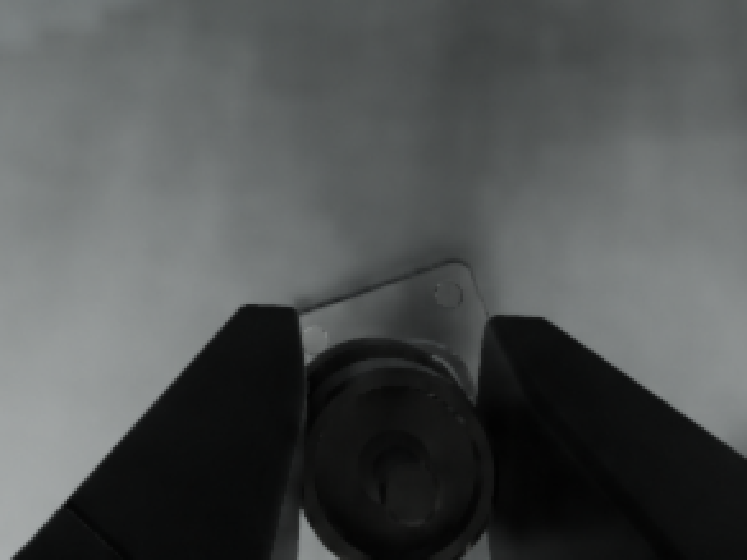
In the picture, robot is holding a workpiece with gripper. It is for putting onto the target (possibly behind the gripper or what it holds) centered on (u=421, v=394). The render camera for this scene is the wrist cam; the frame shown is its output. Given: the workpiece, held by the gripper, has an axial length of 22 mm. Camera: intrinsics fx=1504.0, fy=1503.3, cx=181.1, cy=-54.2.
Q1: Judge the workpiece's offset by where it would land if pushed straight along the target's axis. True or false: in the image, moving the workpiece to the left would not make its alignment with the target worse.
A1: False
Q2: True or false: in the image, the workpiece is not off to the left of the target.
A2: False
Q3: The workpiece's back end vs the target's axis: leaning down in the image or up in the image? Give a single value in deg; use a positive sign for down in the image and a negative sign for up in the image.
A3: 5
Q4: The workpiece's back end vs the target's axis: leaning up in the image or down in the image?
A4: Down
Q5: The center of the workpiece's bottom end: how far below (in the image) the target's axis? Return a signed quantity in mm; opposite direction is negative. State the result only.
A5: 3
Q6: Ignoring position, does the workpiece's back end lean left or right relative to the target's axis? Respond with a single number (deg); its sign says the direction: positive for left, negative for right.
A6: -3
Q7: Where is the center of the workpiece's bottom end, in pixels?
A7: (374, 435)
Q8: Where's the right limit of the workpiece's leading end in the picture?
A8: (472, 435)
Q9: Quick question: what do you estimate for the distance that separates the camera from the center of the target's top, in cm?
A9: 12.2 cm
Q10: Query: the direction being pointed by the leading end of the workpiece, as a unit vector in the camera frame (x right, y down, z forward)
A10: [0.03, 0.16, 0.99]
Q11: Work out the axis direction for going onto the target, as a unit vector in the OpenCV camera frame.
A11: [0.07, 0.25, 0.97]
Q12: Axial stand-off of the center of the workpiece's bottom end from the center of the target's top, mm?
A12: Can't tell exactly from nearly end-on: about 0 to 5 mm. A side view would help.
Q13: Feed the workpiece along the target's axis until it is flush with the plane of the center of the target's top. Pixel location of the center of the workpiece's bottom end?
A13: (374, 435)
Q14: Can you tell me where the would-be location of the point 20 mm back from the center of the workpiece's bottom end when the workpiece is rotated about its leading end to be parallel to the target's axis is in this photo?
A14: (391, 456)
